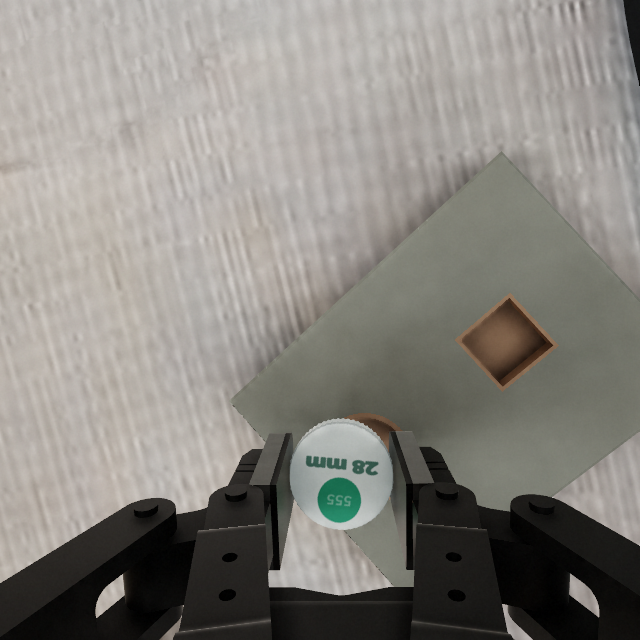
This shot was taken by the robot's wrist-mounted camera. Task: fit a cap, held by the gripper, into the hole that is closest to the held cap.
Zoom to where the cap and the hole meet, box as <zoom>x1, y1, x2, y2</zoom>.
<zoom>240, 290, 480, 530</zoom>
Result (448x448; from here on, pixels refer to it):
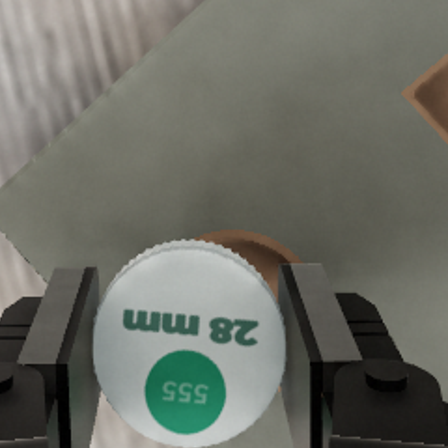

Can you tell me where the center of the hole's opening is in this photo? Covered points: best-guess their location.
[235, 316]

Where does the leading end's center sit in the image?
[189, 332]

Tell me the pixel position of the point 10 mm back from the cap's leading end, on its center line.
[189, 341]

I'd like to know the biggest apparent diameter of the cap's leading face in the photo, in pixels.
191 px

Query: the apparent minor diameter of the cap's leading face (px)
183 px

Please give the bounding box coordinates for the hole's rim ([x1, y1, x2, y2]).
[157, 239, 314, 391]

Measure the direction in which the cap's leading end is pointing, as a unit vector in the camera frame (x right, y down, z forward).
[0.04, 0.16, 0.99]

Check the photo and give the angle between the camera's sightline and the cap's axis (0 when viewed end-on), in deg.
7°

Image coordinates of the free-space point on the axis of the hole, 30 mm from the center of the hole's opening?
[225, 380]

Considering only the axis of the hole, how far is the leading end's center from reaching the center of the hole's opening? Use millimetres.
31.9 mm

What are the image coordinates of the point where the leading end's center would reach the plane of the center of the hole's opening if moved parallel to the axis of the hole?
[205, 272]

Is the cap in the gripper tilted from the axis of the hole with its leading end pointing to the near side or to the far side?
far side

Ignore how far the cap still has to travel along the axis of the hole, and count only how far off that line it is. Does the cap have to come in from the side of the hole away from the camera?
No

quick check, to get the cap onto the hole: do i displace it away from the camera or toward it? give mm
away from the camera, 7.4 mm

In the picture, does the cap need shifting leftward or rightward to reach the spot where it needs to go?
It needs shifting rightward.

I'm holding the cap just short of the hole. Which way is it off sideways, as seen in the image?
Left.
